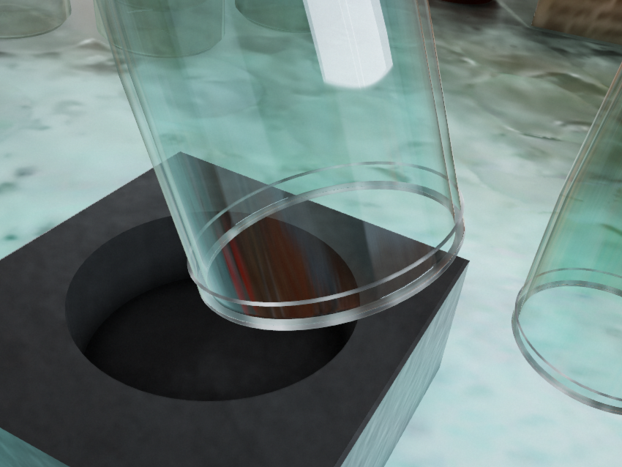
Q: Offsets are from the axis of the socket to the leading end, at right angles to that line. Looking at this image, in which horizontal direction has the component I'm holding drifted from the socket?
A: To the right.

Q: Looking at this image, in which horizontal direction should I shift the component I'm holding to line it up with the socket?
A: To the left.

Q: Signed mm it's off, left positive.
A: -25.9 mm

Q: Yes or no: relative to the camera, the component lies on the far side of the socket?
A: Yes

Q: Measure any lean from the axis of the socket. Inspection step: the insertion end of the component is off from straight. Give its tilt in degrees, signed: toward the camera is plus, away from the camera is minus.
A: 8.2°

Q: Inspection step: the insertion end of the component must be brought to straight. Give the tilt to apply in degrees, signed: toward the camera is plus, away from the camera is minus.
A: -8.2°

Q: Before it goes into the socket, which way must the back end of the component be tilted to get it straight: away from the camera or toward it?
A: The back end must be tilted 8.2° toward the camera.

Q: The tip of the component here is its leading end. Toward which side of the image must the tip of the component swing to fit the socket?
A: Left

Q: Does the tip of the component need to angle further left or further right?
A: Further left
